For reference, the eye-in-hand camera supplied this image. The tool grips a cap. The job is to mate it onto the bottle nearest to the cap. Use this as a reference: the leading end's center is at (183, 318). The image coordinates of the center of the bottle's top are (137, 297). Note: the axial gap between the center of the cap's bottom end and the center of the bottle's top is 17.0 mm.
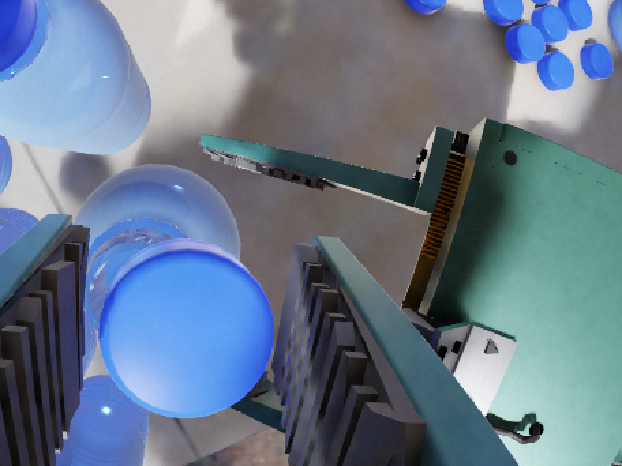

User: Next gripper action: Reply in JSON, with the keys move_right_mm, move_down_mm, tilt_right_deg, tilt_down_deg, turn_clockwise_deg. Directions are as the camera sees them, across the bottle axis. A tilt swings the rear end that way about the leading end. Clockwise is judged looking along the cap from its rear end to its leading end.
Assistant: {"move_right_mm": -10.0, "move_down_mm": 0.4, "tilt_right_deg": -4, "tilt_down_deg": 3, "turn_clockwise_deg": 0}
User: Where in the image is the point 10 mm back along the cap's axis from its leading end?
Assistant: (186, 333)
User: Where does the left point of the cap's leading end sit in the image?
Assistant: (102, 319)
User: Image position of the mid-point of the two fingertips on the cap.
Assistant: (187, 298)
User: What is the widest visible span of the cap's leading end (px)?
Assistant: 159 px
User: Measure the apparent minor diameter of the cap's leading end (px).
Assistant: 152 px
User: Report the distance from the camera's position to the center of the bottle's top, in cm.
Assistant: 10.7 cm
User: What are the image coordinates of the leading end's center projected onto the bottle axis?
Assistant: (128, 320)
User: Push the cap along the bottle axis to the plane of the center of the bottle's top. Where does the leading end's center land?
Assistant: (183, 295)
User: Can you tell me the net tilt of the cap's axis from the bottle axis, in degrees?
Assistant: 5°
